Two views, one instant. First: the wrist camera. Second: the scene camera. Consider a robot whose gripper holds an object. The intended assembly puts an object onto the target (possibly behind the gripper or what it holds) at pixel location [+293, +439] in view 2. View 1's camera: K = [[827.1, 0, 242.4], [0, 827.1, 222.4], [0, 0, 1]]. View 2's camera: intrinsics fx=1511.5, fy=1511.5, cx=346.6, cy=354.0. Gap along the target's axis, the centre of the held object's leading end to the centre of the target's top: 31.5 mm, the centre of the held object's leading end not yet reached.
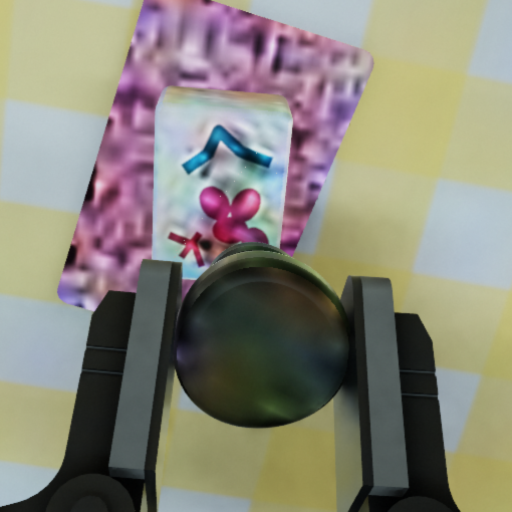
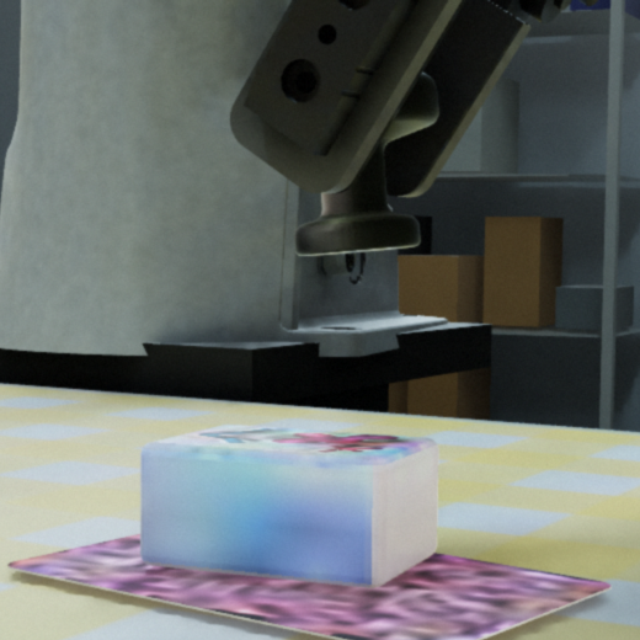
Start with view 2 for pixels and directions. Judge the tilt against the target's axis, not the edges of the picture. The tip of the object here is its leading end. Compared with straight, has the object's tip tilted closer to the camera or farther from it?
Closer to the camera.
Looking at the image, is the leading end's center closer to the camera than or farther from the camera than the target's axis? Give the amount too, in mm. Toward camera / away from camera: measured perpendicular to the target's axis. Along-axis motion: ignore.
4.3 mm farther
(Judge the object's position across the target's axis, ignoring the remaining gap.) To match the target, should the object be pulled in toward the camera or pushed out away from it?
Pulled in
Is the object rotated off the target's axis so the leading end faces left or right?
Right
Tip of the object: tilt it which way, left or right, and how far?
6° to the left
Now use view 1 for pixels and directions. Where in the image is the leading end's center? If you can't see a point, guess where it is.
(255, 291)
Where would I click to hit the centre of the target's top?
(219, 198)
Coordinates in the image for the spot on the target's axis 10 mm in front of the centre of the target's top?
(218, 213)
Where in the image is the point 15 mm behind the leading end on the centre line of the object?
(257, 319)
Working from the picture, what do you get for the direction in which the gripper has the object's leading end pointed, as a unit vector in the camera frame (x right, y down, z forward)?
[-0.01, -0.25, 0.97]
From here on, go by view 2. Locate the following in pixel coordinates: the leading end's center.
(358, 251)
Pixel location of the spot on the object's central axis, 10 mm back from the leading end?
(353, 191)
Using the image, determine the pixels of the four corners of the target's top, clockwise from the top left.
(136, 442), (219, 422), (442, 436), (380, 460)
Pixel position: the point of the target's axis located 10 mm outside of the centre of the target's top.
(293, 380)
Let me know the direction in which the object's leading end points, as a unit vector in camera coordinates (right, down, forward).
[0.08, 1.00, 0.05]
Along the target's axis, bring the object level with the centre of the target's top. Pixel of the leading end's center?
(355, 436)
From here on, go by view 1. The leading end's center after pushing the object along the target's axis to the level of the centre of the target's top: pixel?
(251, 233)
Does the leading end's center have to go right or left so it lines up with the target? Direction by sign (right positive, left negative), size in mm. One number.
-7.3
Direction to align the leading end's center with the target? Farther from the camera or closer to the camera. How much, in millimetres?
8.7 mm closer
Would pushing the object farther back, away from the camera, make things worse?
Yes
